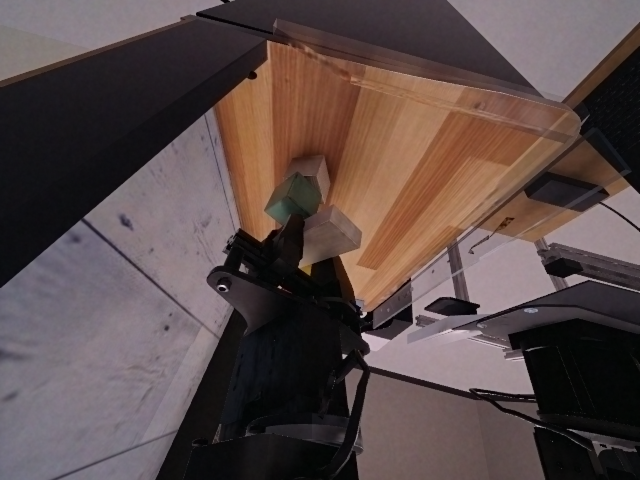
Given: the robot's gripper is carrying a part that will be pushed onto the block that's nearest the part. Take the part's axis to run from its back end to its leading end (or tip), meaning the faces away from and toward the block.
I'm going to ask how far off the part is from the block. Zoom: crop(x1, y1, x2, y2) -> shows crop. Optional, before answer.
crop(240, 130, 420, 310)
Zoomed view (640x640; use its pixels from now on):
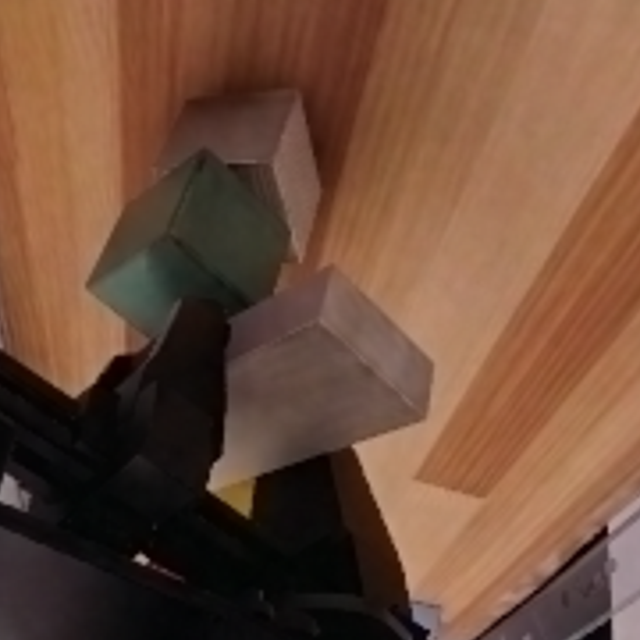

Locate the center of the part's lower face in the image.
[222, 388]

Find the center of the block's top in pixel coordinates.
[173, 305]

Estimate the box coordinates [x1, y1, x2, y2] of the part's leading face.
[59, 260, 436, 471]

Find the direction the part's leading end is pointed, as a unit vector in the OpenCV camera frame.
[0.22, -0.78, 0.59]

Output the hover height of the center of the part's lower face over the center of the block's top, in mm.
10.9

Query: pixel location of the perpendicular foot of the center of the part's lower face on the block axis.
[158, 344]

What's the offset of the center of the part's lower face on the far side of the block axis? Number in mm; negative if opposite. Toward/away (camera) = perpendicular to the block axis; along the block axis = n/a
7.3

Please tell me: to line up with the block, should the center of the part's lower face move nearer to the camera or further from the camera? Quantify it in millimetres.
7.3 mm nearer

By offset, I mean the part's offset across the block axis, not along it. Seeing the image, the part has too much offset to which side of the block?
The right

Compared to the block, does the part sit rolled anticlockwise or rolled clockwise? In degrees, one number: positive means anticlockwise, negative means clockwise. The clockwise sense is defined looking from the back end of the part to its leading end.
1

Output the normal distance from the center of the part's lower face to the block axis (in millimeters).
17.5
